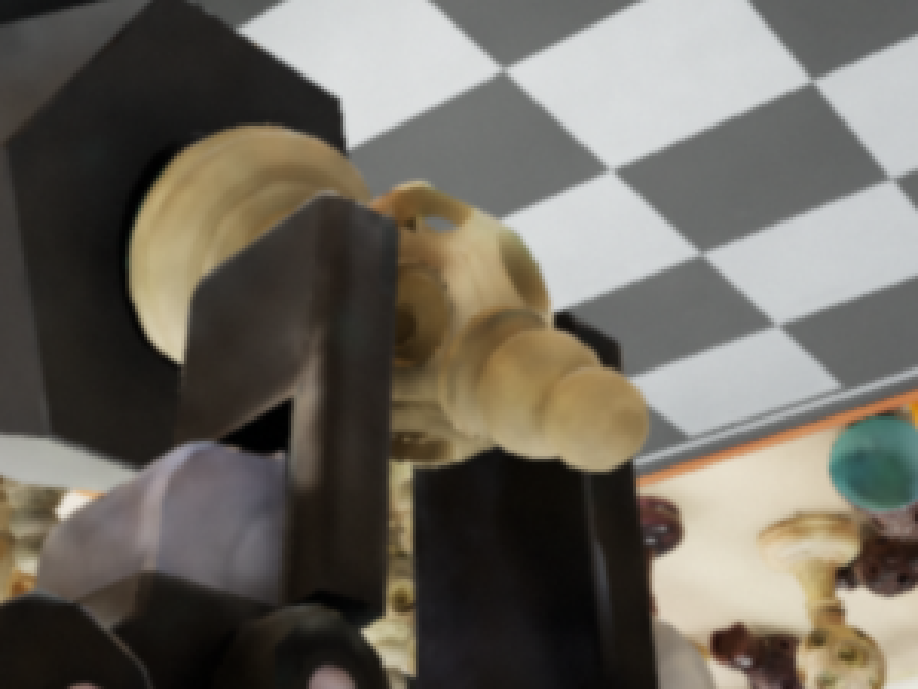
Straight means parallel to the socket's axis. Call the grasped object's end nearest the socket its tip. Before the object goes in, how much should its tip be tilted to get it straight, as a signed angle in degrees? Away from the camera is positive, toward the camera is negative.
-21°
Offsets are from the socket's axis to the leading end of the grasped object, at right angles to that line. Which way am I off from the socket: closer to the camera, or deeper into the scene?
Closer to the camera.
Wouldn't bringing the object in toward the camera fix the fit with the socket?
No
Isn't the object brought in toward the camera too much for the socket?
Yes
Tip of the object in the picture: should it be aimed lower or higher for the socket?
lower
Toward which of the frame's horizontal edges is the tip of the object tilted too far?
Toward the top edge
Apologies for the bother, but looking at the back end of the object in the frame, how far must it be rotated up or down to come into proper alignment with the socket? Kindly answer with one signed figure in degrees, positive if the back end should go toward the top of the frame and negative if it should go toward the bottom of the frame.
+12°
